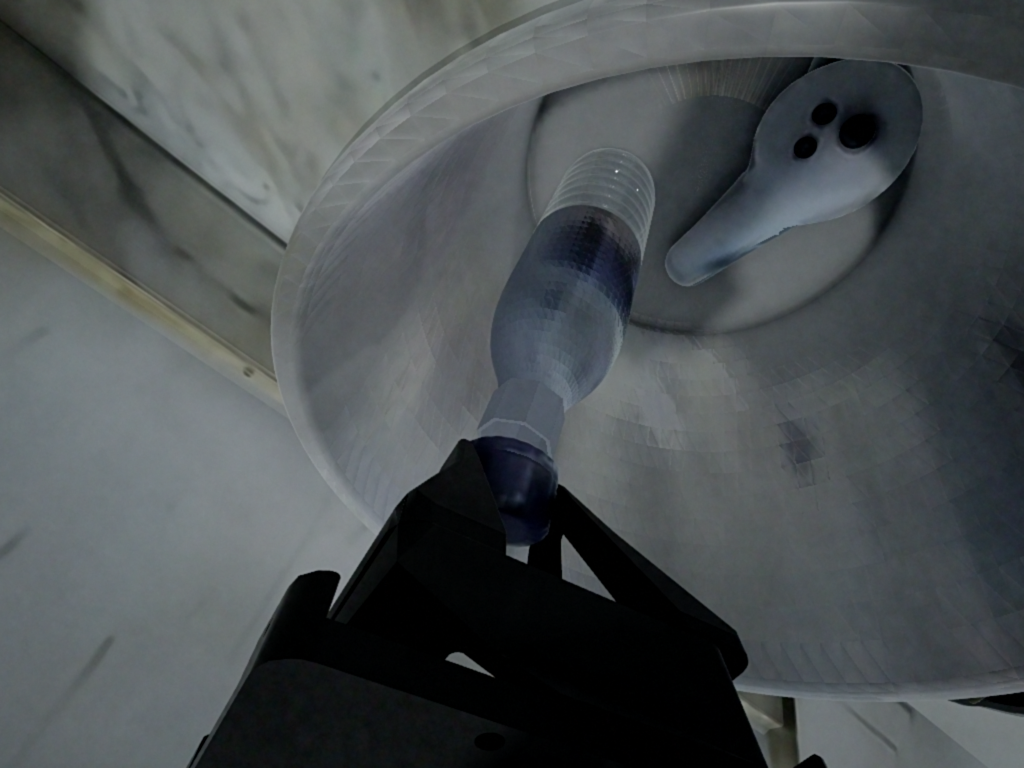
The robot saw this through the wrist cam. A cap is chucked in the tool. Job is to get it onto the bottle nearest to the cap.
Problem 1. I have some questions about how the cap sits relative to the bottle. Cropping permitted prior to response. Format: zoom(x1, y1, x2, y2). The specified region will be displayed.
zoom(450, 370, 610, 530)
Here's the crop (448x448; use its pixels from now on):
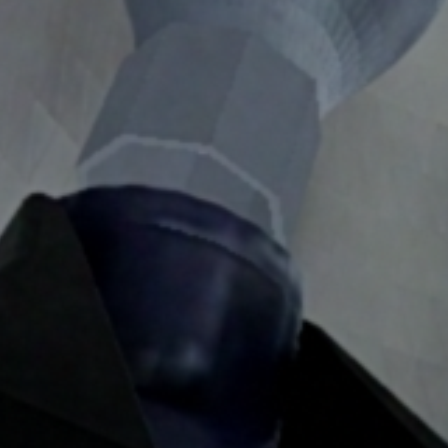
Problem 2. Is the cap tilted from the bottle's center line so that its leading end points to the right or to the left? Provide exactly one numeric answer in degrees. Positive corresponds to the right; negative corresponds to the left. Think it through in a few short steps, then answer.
Leading end at (168, 255)
10 mm back along its center line: (149, 327)
If it were straight, that would be at (143, 322)
The difference has a component of 7.4 px to the right
At about 8.57 px/mm, that's 7.4 / 8.57 = 0.9 mm
Its tail end leans asin(0.9 / 10) = 5° that way, so its leading end points to the left
Answer: -5
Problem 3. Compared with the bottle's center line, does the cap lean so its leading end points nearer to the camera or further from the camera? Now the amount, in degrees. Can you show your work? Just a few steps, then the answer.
Leading end at (168, 255)
10 mm back along its center line: (149, 327)
If it were straight, that would be at (143, 322)
The difference has a component of 3.1 px further from the camera
At about 4.54 px/mm, that's 3.1 / 4.54 = 0.7 mm
Its tail end leans asin(0.7 / 10) = 4° that way, so its leading end points nearer to the camera
Answer: 4° nearer
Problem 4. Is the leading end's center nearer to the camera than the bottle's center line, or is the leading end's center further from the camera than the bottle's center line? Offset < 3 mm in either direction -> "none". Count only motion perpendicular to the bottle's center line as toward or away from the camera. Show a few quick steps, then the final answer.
Leading end at (168, 255), bottle at (180, 211)
Gap along the axis ≈ 10.9 mm
Pushed straight on, it lands at (193, 188)
Its miss has a component of 25.7 px nearer to the camera
Scale that way ≈ 4.68 px/mm
Offset = 25.7 / 4.68 = 5.5 mm
Answer: Nearer
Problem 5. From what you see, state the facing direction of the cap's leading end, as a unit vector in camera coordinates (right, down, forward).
[0.22, -0.75, 0.62]
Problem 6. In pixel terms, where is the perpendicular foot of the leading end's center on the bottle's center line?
(156, 277)
